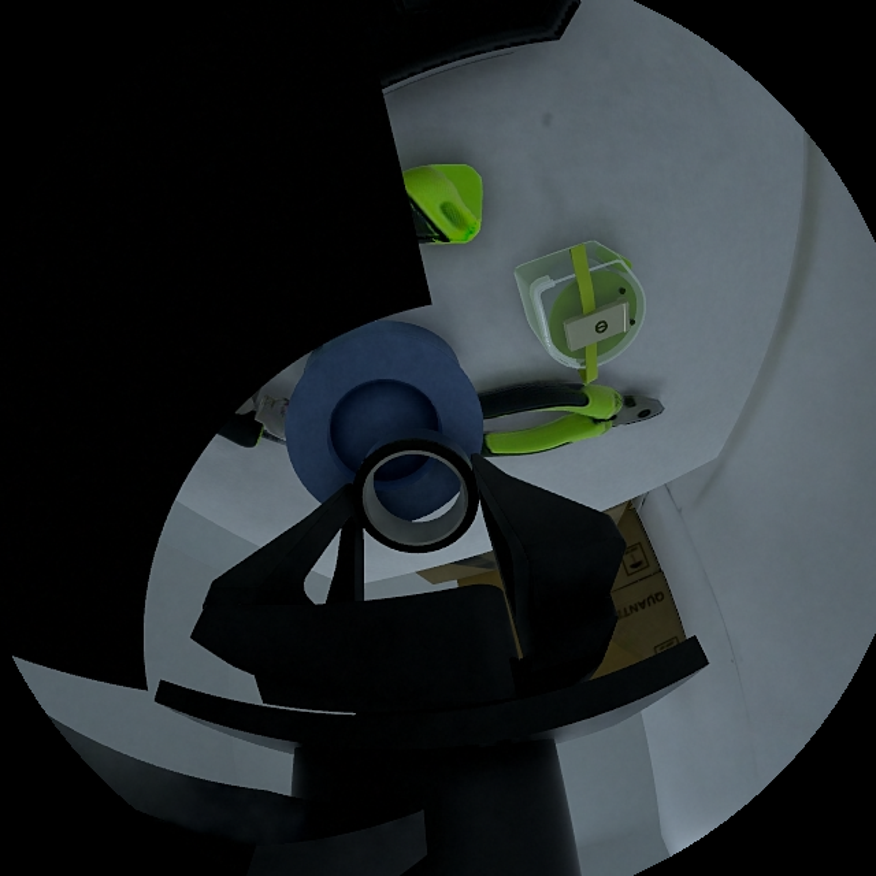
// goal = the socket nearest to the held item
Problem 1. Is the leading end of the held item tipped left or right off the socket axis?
Right
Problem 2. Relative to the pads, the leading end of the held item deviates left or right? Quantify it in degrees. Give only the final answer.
0 deg
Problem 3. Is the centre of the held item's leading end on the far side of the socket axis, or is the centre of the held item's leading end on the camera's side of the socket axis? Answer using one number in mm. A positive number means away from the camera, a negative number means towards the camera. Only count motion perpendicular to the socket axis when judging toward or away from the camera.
21.6
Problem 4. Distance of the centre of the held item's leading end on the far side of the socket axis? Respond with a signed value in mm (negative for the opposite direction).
21.6
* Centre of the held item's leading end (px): (416, 483)
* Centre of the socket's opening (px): (384, 437)
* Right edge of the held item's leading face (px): (473, 475)
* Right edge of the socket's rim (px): (442, 427)
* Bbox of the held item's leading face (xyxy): [360, 427, 474, 532]
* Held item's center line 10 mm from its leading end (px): (415, 492)
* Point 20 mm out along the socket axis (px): (385, 452)
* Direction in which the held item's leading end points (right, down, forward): [-0.02, -0.26, 0.97]
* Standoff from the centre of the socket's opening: 6.5 mm
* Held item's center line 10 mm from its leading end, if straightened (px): (419, 493)
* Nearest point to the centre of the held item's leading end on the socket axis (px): (385, 442)
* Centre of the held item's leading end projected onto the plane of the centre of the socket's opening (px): (415, 477)
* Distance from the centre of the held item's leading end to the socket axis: 23.9 mm
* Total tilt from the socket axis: 9 deg
